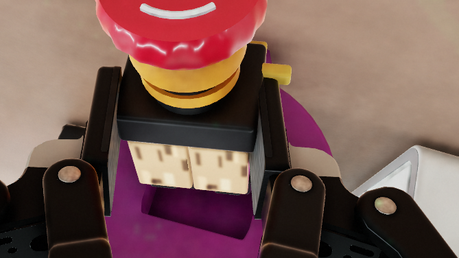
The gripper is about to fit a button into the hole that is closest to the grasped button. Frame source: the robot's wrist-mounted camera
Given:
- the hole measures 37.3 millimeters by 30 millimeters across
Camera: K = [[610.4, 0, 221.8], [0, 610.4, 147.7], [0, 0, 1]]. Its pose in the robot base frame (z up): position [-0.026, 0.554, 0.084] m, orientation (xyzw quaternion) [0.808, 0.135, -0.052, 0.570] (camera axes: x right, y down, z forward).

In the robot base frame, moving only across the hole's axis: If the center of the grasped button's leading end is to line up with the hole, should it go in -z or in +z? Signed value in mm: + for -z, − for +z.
-6.4
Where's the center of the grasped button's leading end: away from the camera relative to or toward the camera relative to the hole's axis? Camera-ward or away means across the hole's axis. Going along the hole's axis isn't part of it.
Away
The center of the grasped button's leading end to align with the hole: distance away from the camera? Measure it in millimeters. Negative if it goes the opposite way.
-6.9
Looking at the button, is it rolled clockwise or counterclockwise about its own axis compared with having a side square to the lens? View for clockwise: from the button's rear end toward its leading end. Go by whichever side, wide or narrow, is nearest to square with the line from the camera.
Clockwise
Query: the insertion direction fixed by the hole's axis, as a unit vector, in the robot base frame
[0.17, -0.99, 0.00]
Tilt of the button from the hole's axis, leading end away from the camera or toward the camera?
Toward
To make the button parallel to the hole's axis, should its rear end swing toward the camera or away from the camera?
Toward
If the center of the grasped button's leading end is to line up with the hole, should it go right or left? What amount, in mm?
Right, 0.3 mm
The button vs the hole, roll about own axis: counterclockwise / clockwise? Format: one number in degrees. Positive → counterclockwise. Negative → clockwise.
+8
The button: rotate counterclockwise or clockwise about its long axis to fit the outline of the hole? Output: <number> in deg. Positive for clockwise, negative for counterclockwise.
+8
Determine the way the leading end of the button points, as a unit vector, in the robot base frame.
[0.23, -0.96, 0.17]
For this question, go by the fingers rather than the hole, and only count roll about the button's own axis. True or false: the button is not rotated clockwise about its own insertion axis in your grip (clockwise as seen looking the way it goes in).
False
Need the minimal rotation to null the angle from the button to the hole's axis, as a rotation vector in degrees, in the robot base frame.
[10, 2, -4]
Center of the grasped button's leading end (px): (200, 161)
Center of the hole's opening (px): (204, 184)
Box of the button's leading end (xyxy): [142, 128, 256, 197]
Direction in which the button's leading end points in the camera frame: [0.02, 0.52, 0.86]
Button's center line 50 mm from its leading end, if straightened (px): (193, 97)
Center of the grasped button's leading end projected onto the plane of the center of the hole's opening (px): (201, 165)
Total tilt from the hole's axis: 10°
